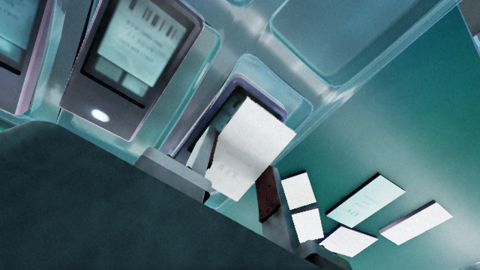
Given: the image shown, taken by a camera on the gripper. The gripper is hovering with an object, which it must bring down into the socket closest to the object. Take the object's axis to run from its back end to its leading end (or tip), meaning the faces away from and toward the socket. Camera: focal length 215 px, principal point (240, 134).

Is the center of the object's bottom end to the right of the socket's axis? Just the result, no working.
yes

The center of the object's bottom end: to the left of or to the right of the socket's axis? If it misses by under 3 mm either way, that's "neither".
right

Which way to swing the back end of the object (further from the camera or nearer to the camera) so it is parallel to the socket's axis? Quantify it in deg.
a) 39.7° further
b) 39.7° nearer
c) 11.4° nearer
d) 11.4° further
d

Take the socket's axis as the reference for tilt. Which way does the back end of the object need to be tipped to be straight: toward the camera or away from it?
The back end needs to be tipped away from the camera.

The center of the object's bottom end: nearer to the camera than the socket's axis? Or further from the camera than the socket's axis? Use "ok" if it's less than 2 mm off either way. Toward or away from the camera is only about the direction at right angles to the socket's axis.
ok

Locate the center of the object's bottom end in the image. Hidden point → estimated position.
(241, 151)

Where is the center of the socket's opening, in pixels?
(233, 134)

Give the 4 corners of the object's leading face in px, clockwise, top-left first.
(246, 95), (294, 131), (236, 198), (190, 171)

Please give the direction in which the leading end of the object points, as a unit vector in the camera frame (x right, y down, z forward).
[-0.06, -0.36, 0.93]

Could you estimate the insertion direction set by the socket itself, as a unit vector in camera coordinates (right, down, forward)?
[-0.06, -0.54, 0.84]

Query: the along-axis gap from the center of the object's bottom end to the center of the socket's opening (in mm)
22 mm

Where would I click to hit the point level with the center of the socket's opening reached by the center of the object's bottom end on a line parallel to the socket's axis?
(239, 135)
